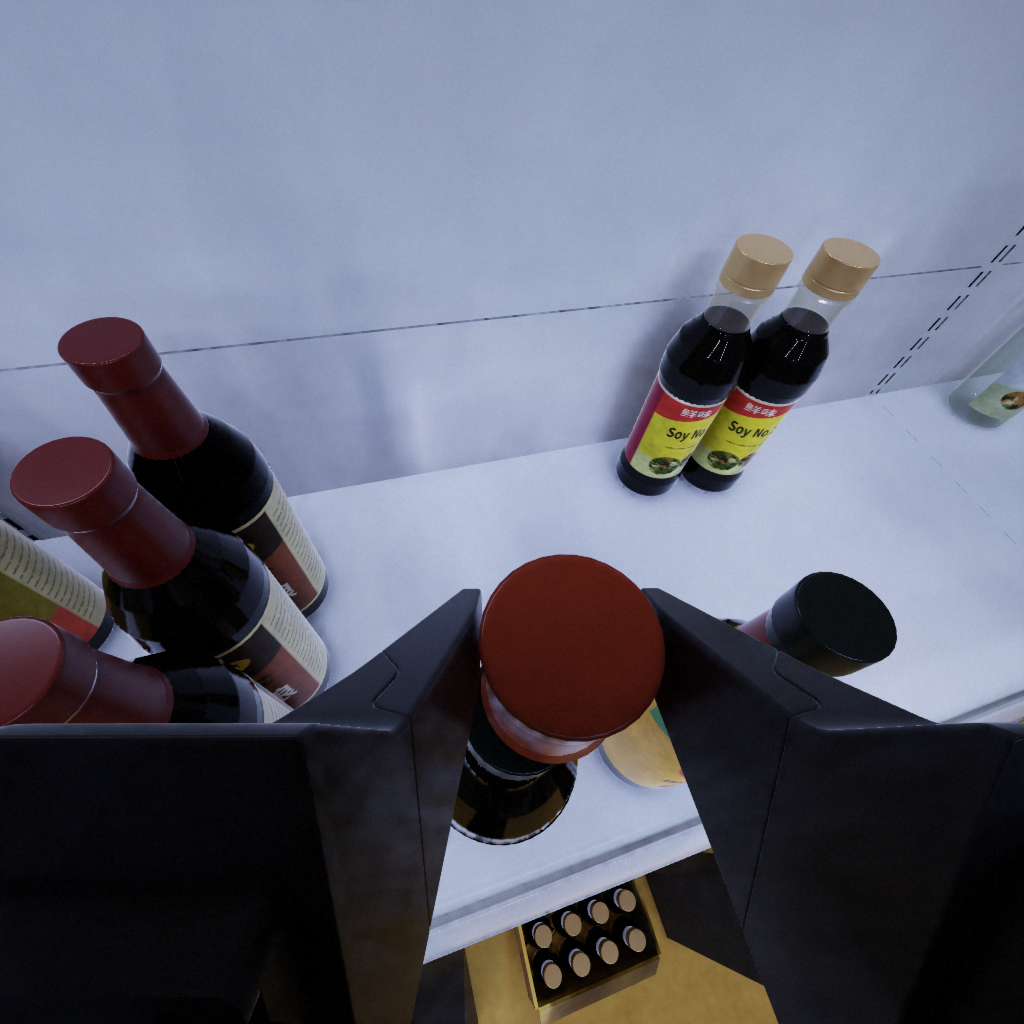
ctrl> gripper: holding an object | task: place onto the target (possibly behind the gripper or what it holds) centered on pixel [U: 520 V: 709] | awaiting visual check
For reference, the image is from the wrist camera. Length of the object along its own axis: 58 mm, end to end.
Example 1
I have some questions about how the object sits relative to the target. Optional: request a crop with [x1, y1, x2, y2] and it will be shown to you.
[430, 540, 730, 840]
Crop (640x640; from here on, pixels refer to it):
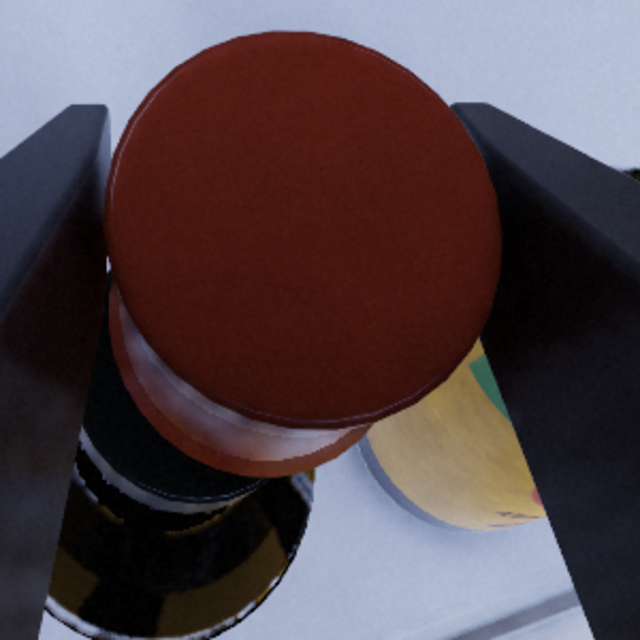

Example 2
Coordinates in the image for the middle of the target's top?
(193, 361)

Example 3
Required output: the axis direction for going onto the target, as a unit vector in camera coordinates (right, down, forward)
[-0.09, 0.55, 0.83]

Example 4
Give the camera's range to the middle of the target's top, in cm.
14.9 cm

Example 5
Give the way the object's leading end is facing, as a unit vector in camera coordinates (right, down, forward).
[0.00, 0.47, 0.88]

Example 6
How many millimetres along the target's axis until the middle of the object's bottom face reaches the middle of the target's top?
Can't tell exactly from nearly end-on: roughly 0 to 13 mm. A side view would help.

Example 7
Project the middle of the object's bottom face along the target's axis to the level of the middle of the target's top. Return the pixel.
(248, 324)

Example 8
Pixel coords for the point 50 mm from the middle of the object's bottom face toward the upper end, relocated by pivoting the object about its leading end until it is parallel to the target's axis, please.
(339, 171)

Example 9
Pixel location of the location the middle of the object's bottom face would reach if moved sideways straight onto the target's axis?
(199, 350)

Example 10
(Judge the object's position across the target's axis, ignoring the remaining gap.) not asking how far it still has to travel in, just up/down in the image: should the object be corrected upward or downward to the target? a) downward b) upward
a

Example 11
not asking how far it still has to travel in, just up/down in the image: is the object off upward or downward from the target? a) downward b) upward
b

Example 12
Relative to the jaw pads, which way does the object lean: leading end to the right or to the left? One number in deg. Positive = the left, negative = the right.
0

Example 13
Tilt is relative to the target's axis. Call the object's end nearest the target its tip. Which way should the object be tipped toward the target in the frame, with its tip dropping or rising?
dropping

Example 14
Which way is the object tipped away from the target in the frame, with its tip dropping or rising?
rising

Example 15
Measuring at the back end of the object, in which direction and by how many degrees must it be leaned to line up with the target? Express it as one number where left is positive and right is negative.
-5°

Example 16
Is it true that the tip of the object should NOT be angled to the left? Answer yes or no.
no
